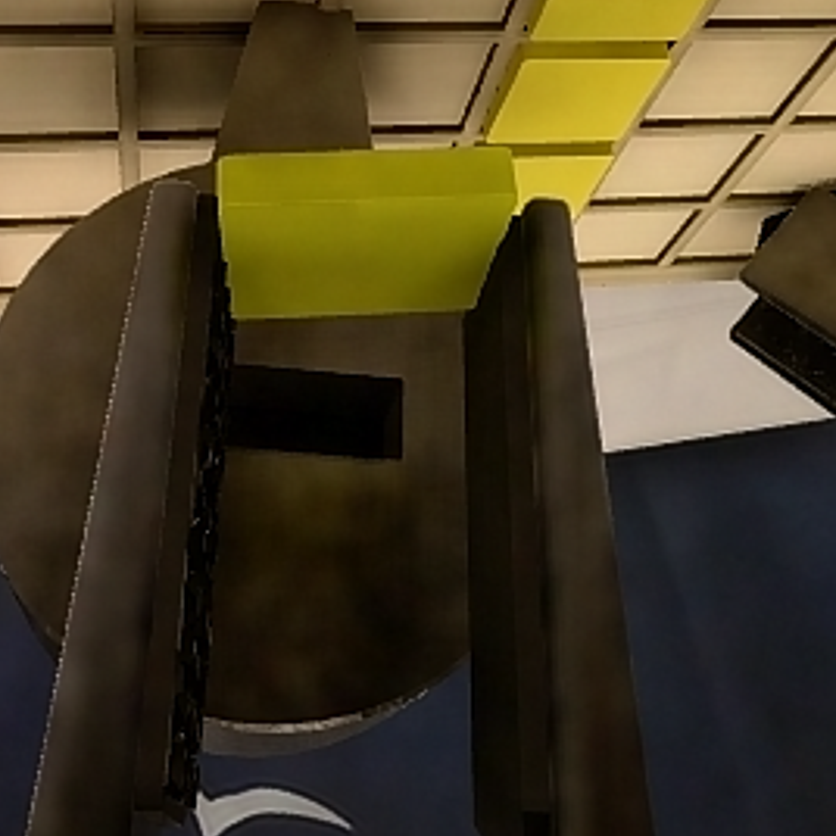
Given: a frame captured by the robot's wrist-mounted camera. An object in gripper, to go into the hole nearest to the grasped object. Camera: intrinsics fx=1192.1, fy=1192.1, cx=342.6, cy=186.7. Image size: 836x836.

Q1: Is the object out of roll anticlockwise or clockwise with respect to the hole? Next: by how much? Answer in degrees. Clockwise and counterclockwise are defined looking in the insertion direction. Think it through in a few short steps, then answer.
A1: Across its leading end, its midline runs from (228, 298) to (474, 288)
Matched to the hole, that would run from (229, 285) to (475, 300)
So it's rolled about 6° anticlockwise
Answer: anticlockwise, 6°
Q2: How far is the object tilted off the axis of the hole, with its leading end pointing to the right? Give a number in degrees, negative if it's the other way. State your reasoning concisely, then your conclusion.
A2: Leading end at (352, 293)
20 mm back along its center line: (364, 202)
If it were straight, that would be at (386, 196)
The difference has a component of 18.5 px to the left
At about 11.5 px/mm, that's 18.5 / 11.5 = 1.6 mm
Its back end leans asin(1.6 / 20) = 5° that way, so its leading end points to the right
Answer: 5
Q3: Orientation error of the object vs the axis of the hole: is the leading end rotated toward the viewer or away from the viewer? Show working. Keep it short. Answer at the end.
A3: Leading end at (352, 293)
20 mm back along its center line: (364, 202)
If it were straight, that would be at (386, 196)
The difference has a component of 11.4 px toward the viewer
At about 9.87 px/mm, that's 11.4 / 9.87 = 1.2 mm
Its back end leans asin(1.2 / 20) = 3° that way, so its leading end points away from the viewer
Answer: away
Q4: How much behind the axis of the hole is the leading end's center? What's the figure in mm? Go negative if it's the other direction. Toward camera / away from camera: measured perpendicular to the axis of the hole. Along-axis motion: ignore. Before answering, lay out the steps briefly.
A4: Leading end at (352, 293), hole at (278, 408)
Gap along the axis ≈ 27.8 mm
Pushed straight in, it lands at (319, 389)
Its miss has a component of 30.4 px away from the viewer
Scale that way ≈ 7.87 px/mm
Offset = 30.4 / 7.87 = 3.9 mm
Answer: 3.9
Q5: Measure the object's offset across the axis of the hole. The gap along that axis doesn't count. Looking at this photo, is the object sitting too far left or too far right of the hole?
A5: It's sitting too far right.
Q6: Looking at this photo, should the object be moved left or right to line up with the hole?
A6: It should be moved left.
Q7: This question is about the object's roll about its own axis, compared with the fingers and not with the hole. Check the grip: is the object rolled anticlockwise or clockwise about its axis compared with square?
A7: anticlockwise
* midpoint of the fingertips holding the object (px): (354, 257)
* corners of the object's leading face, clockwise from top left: (228, 275), (471, 265), (477, 310), (229, 321)
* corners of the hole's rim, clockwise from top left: (155, 356), (403, 378), (402, 460), (145, 439)
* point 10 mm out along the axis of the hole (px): (286, 378)
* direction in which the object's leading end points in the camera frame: [-0.05, 0.47, 0.88]
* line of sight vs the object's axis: 23°
